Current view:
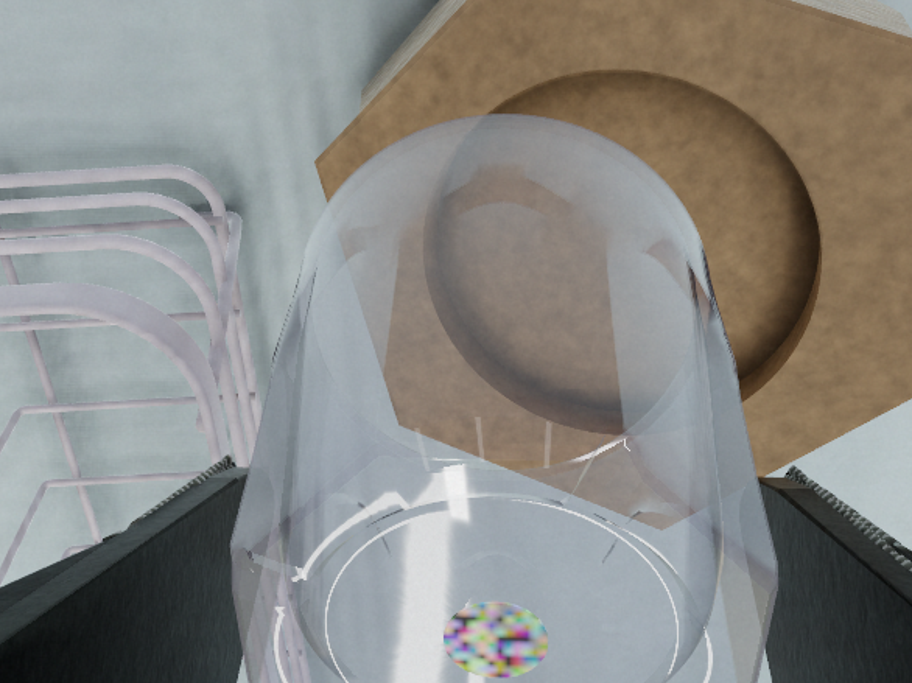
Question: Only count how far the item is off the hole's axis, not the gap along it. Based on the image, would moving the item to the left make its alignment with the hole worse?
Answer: Yes
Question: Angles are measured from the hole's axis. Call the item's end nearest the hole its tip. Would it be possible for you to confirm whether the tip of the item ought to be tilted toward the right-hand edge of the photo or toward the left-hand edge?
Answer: It ought to be tilted toward the right-hand edge.
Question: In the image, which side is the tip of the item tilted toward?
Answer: Left
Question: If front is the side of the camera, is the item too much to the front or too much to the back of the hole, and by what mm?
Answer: Too much to the back, 6.1 mm.
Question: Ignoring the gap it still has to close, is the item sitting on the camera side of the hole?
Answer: No
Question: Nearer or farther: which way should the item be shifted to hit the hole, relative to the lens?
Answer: Nearer
